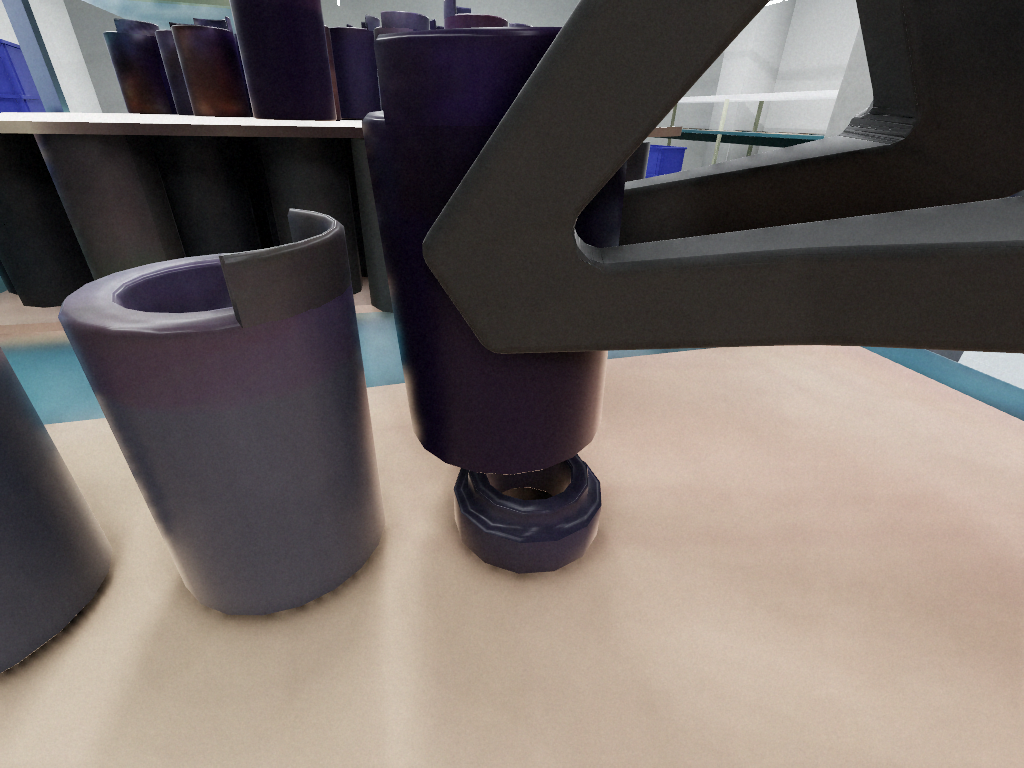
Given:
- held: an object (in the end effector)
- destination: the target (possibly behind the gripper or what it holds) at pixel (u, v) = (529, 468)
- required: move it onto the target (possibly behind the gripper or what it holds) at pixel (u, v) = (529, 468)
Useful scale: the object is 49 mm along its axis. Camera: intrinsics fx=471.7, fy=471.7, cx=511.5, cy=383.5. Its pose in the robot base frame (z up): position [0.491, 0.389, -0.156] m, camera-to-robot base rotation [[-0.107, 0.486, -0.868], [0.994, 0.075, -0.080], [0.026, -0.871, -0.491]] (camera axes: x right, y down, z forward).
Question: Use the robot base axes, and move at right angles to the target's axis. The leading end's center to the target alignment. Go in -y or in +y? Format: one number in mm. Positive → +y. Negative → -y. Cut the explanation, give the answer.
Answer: 4.4

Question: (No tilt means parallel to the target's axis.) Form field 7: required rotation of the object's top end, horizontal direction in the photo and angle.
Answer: Right, 3°

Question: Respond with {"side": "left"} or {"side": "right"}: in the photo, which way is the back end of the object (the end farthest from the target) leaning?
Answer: {"side": "left"}

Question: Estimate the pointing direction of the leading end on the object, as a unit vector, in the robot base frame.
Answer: [-0.06, 0.04, -1.00]

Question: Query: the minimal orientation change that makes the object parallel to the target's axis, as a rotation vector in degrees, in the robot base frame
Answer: [-2, -3, 0]

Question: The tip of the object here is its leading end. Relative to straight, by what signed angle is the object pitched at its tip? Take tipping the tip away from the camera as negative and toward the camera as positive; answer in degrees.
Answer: -3°

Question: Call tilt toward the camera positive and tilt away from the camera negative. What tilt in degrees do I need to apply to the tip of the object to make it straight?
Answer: +3°

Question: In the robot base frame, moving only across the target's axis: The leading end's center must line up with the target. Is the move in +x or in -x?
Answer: +x

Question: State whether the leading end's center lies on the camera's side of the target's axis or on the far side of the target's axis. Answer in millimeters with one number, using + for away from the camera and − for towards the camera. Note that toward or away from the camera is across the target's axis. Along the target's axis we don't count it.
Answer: 3.4

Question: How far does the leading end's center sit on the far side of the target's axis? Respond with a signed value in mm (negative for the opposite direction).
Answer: 3.4

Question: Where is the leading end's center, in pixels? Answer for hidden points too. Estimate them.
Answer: (506,412)

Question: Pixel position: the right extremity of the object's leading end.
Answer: (600,413)

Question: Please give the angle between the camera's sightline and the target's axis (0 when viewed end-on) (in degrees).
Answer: 51°

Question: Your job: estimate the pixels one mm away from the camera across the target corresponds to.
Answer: 3.9

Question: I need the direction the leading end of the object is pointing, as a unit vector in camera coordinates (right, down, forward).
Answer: [0.02, 0.84, 0.53]

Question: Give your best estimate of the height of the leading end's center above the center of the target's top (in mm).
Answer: 8.7 mm

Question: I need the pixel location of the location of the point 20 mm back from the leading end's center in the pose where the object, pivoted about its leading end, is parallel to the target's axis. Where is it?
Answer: (509,295)

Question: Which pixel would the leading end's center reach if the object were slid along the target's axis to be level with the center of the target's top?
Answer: (505,455)
